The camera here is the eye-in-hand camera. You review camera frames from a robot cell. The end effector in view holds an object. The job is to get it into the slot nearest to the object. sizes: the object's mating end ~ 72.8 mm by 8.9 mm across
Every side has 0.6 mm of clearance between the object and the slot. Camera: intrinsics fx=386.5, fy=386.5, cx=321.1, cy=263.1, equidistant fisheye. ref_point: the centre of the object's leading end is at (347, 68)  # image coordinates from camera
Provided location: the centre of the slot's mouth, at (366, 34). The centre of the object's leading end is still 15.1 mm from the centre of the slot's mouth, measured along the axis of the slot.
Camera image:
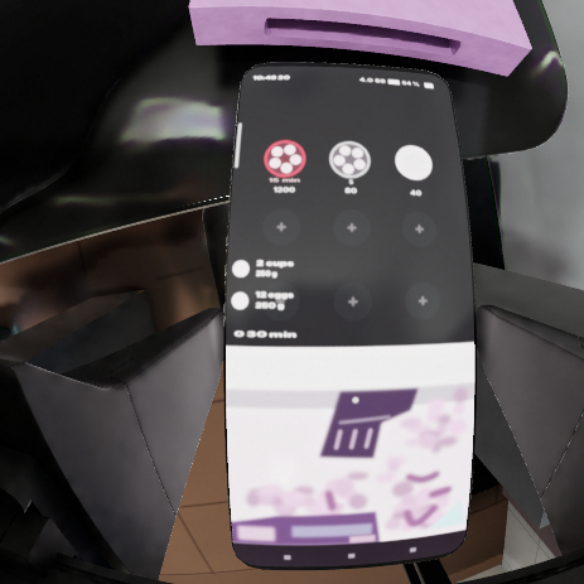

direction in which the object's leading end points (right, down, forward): [0.00, -0.98, 0.18]
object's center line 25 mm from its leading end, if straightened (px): (350, 127)

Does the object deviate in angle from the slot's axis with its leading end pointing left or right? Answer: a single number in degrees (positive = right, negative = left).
1

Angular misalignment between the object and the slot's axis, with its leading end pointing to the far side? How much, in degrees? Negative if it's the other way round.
0

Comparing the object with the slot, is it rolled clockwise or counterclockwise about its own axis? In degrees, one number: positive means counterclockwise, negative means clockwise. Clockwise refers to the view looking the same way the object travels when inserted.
4

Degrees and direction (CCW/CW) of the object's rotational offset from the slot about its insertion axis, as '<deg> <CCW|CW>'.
4 CCW

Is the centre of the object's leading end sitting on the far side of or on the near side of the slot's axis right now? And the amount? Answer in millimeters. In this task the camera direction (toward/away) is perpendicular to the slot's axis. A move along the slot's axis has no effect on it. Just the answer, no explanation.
1.6 mm to the far side

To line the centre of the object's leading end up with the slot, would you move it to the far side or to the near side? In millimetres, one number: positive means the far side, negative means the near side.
-1.6
